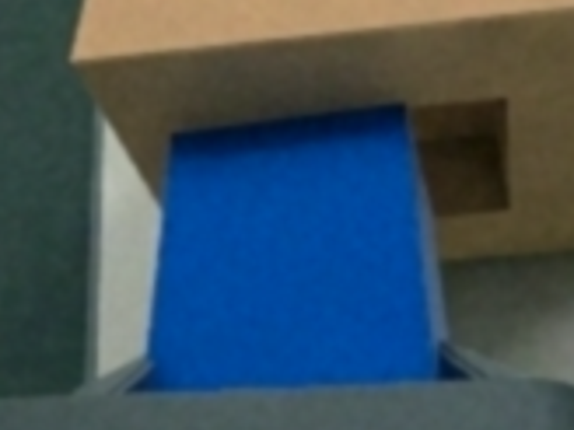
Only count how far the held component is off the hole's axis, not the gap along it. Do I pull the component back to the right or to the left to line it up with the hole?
right

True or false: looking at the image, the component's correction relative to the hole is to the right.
True

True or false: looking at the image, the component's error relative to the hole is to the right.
False

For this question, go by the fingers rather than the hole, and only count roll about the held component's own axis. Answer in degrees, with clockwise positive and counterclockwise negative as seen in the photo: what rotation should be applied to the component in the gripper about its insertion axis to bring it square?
+12°
